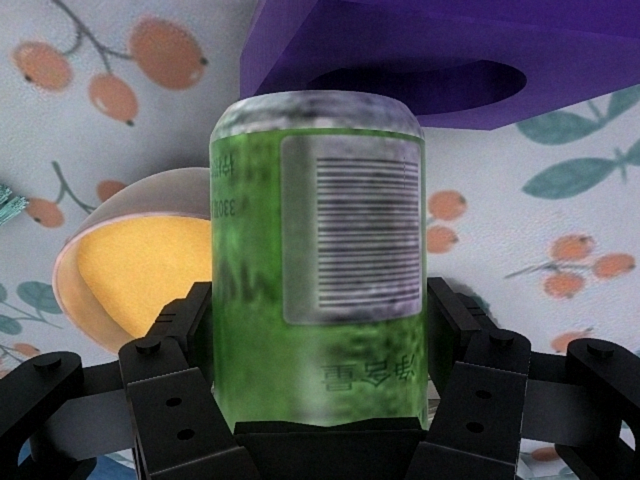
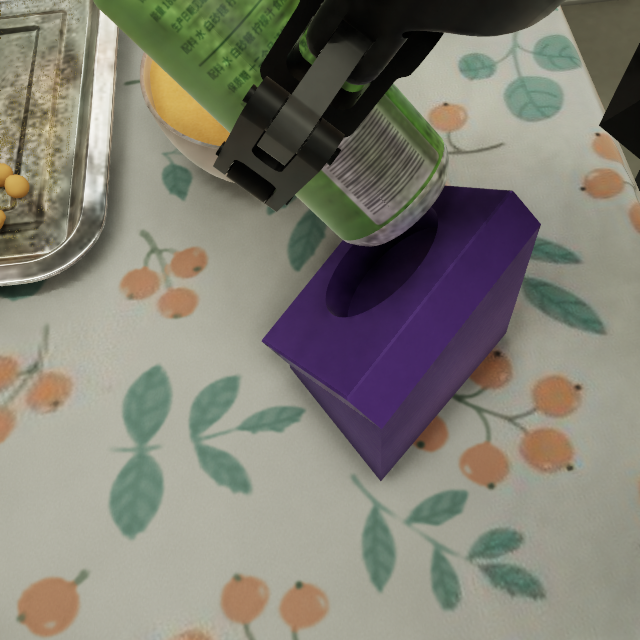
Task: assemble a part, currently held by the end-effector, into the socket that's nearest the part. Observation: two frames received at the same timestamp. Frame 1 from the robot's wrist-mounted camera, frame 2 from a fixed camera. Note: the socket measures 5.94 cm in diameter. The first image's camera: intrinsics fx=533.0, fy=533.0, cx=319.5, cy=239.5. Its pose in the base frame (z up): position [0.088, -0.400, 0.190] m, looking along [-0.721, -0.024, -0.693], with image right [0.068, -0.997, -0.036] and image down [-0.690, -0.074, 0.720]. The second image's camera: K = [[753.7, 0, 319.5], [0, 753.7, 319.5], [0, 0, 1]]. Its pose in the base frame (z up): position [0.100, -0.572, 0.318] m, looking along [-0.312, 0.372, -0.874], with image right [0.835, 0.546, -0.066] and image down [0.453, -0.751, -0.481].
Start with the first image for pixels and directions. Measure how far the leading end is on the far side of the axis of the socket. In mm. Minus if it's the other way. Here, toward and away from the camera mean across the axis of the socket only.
-5.0
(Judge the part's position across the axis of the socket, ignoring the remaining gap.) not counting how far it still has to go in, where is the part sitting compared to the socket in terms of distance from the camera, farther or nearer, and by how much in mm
nearer, 5.0 mm
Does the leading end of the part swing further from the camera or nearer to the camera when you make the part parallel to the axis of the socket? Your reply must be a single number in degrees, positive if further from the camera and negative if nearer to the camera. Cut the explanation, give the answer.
0.7
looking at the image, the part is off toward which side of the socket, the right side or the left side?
the left side
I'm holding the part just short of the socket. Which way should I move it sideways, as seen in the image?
Right.
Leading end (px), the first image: [317, 112]
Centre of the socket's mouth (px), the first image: [411, 92]
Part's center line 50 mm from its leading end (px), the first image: [319, 297]
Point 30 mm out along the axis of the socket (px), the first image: [411, 201]
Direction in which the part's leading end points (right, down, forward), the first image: [-0.01, -1.00, -0.02]
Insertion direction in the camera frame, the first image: [-0.01, -1.00, -0.01]
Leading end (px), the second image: [402, 201]
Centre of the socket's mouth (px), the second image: [379, 259]
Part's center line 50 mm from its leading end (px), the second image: [320, 116]
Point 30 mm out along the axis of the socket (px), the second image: [330, 211]
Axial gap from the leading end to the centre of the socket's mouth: 6.1 mm
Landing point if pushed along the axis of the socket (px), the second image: [411, 211]
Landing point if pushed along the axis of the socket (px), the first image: [316, 90]
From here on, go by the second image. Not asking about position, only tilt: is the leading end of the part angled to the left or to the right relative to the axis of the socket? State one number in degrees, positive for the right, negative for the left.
0.7
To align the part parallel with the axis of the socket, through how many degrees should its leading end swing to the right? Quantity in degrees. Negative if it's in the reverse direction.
-0.7
